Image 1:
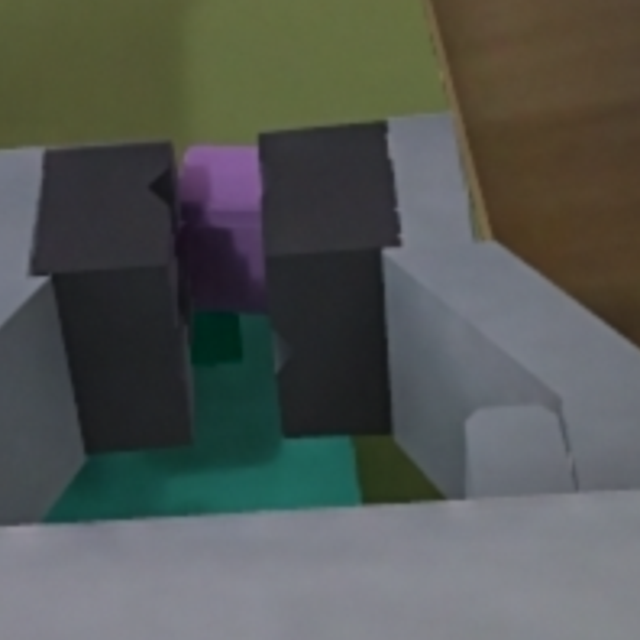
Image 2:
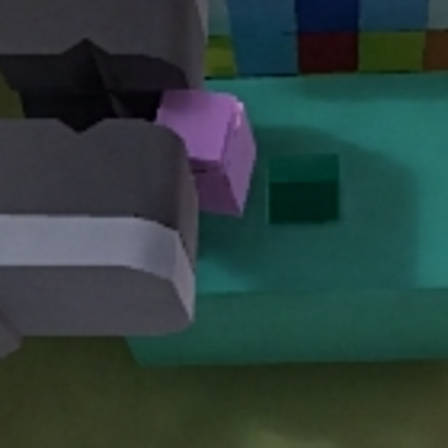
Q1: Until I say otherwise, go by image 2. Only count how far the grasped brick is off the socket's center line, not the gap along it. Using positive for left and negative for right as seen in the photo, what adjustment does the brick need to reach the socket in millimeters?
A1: -9 mm

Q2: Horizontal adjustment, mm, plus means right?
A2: 9 mm

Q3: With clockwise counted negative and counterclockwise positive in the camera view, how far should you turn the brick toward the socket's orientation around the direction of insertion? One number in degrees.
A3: +12.1°

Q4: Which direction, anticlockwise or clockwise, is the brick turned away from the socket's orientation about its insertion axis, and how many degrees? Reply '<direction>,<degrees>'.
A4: clockwise,12.1

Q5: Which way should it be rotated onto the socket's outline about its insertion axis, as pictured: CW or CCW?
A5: CCW

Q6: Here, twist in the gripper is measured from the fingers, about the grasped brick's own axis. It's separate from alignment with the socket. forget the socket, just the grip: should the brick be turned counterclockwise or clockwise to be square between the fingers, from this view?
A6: counterclockwise

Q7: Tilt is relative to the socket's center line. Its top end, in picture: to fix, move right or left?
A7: right

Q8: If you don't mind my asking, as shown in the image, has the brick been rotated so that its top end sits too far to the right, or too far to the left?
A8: Its top end sits 4.4° too far to the left.

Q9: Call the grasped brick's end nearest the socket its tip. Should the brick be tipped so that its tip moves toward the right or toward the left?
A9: Its tip should move toward the left.

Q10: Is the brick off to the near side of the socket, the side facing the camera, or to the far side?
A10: near

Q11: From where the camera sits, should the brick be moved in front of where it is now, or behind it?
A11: behind

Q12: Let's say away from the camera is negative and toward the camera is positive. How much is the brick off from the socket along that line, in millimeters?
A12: +4 mm
